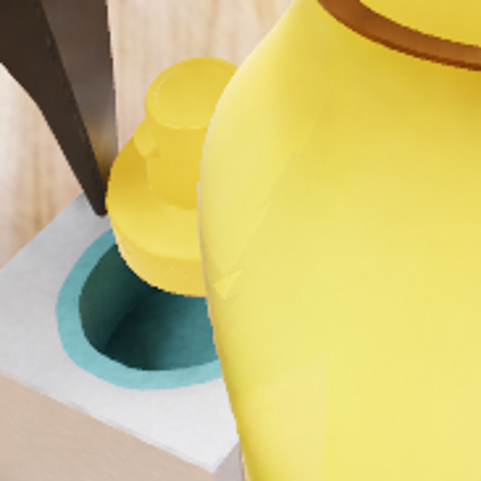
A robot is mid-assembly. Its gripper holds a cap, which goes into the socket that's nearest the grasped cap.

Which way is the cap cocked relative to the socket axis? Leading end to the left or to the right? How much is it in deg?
Right, 1°

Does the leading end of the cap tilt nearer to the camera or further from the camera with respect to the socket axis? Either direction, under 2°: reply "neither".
Further

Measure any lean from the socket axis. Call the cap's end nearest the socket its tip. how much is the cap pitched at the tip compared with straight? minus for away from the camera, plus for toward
-7°
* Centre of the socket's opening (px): (188, 283)
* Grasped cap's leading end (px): (223, 206)
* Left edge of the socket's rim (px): (78, 316)
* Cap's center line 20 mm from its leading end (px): (205, 132)
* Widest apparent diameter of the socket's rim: 225 px
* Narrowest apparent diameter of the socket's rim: 153 px
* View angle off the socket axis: 47°
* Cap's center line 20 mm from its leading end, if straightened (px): (205, 123)
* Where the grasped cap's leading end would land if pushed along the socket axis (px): (239, 279)
